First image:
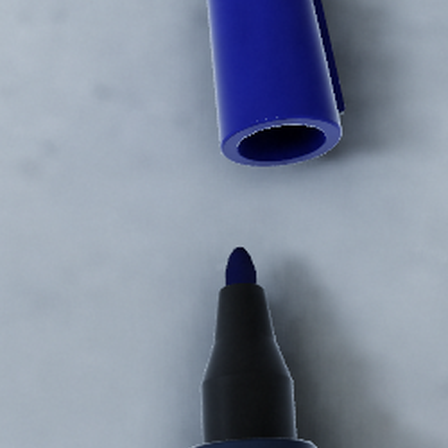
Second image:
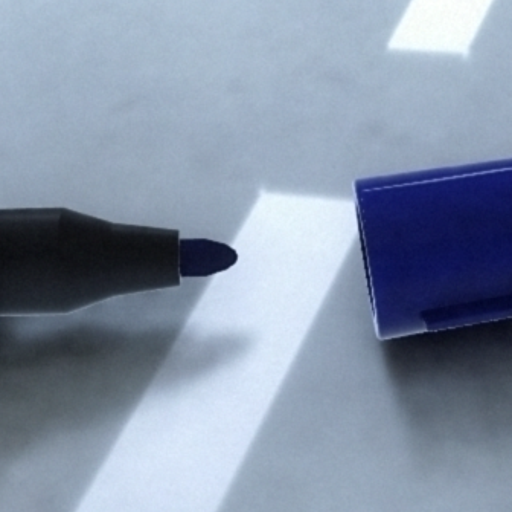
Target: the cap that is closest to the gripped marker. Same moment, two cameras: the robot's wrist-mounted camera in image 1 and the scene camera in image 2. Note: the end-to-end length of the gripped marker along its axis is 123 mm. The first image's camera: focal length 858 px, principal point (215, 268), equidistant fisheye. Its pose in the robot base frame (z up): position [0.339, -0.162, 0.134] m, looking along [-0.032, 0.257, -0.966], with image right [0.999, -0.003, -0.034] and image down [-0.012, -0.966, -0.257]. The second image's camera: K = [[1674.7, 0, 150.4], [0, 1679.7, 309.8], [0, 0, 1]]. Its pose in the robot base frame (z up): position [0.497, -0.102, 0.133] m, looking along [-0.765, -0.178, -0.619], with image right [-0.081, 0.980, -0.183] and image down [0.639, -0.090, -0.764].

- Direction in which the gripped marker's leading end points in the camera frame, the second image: [1.00, -0.02, -0.07]
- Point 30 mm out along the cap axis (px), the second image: (108, 301)
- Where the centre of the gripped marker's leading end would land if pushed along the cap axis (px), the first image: (227, 157)
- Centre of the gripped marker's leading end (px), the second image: (238, 256)
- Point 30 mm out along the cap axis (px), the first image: (309, 338)
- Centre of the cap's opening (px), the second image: (365, 259)
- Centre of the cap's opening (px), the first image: (281, 143)
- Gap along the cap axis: 15 mm
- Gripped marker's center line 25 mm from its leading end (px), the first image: (248, 412)
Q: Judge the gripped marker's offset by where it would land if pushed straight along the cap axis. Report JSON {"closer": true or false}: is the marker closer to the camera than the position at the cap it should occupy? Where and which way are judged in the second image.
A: {"closer": false}
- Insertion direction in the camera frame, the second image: [0.98, -0.16, -0.09]
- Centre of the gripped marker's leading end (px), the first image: (239, 247)
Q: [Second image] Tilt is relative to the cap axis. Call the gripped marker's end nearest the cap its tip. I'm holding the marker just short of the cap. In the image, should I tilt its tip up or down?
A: Up
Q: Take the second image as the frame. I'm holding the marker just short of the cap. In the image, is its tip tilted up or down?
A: Down
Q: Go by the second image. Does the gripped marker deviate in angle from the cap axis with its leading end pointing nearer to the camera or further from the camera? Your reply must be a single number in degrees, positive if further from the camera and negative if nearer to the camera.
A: 1
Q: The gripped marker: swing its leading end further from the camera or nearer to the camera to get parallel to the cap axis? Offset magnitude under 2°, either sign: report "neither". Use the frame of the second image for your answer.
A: neither
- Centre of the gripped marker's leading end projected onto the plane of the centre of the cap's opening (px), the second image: (359, 236)
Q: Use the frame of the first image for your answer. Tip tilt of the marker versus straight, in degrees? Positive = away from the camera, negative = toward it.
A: +7°
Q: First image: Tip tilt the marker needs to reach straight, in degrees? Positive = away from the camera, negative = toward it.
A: -7°
